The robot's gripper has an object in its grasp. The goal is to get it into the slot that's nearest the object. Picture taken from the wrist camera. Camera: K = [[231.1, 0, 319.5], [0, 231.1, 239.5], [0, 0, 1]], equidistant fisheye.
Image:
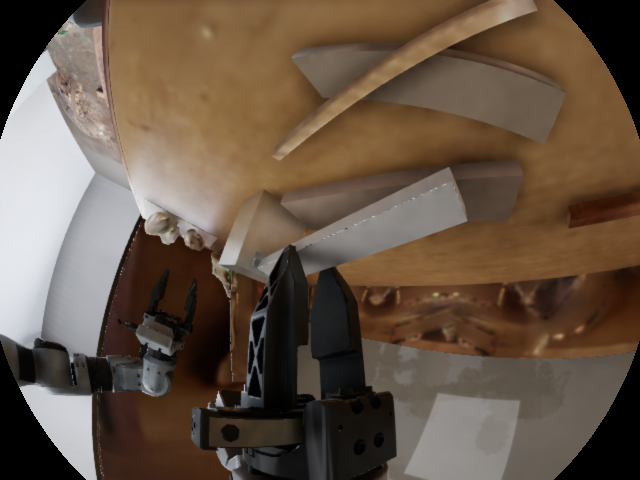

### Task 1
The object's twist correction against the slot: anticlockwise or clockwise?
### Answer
The twist correction is anticlockwise.
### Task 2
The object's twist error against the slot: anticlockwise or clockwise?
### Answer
The twist error is clockwise.
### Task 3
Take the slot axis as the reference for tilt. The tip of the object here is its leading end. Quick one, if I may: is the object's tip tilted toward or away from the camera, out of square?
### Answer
Away
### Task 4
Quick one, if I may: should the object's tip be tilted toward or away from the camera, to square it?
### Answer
Toward
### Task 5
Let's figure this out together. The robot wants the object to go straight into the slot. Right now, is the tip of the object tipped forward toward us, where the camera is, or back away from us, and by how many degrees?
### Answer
Back away from us, 3 degrees.
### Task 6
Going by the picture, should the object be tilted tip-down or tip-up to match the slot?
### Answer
tip-up
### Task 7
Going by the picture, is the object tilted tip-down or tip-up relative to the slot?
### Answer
tip-down
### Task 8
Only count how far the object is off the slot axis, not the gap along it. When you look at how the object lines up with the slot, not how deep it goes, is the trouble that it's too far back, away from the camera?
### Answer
Yes
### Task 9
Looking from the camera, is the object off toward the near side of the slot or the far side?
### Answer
Far side
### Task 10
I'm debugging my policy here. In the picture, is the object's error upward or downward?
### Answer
Downward
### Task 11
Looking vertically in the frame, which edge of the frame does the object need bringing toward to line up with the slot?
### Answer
The top edge
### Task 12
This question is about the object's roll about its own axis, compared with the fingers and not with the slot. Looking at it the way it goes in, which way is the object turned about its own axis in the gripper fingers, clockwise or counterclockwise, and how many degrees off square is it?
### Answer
14° clockwise
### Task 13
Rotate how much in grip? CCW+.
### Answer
+14°
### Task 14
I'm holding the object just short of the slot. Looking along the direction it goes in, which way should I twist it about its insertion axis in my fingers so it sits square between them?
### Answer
Counterclockwise
